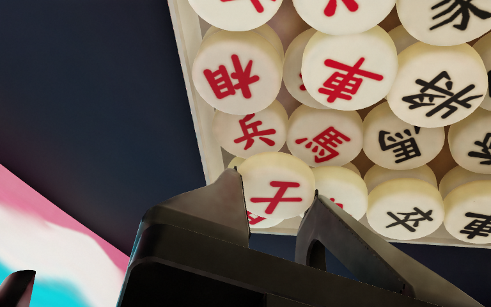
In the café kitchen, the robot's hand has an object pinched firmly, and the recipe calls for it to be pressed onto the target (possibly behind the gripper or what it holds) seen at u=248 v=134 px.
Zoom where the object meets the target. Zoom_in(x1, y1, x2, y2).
zoom_in(140, 40, 380, 280)
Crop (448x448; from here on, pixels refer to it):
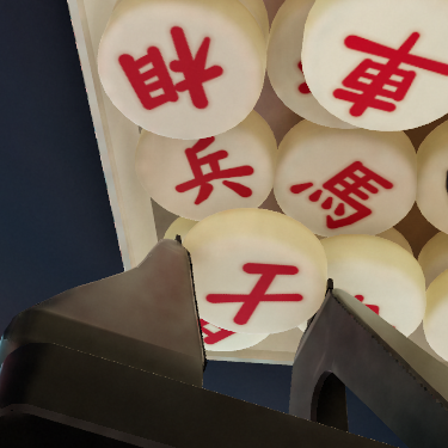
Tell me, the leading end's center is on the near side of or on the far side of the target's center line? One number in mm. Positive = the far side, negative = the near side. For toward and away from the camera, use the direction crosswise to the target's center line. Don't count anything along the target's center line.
7.3
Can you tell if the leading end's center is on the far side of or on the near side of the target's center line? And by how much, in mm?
Far side, 7.3 mm
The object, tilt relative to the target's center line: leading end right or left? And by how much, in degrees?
Left, 1°
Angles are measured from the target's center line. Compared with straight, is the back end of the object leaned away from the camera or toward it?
Away from the camera
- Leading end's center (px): [253, 254]
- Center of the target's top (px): [202, 175]
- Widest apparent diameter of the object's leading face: 145 px
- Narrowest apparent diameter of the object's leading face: 96 px
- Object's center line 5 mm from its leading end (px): [251, 275]
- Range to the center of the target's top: 16.6 cm
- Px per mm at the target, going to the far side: 4.0
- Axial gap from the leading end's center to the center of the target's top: 10.5 mm
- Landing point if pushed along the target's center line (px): [259, 214]
